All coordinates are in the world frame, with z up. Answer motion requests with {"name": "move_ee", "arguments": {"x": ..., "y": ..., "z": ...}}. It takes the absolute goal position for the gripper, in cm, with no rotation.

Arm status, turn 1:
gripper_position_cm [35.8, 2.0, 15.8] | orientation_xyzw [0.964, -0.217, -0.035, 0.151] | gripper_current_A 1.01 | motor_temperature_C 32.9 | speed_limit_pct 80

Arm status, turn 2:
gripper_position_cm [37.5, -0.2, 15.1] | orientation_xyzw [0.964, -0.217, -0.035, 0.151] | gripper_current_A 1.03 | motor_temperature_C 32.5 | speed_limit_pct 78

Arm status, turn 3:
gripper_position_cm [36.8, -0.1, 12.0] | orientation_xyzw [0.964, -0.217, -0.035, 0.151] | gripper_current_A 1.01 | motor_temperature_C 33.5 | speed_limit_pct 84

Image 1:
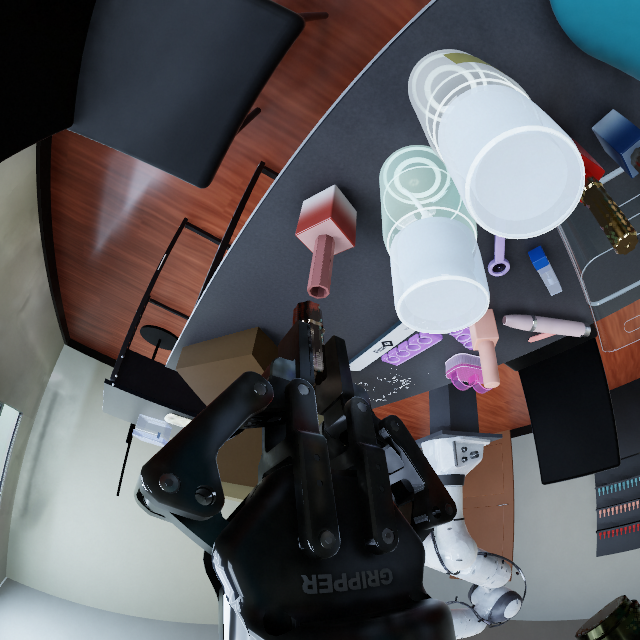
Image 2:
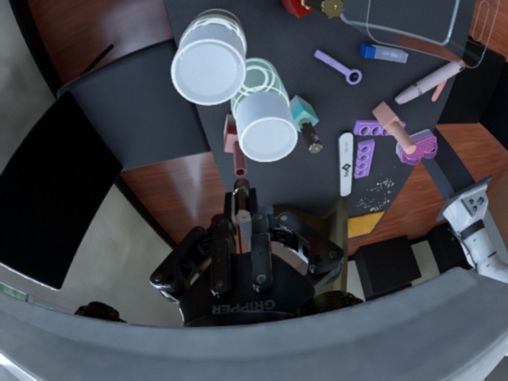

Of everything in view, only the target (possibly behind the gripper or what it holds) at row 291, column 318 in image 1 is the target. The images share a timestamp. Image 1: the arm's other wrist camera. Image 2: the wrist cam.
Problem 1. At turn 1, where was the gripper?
[35.8, 2.0, 15.8]

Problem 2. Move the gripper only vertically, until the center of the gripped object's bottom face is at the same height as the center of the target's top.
{"name": "move_ee", "arguments": {"x": 36.8, "y": -0.1, "z": 11.0}}
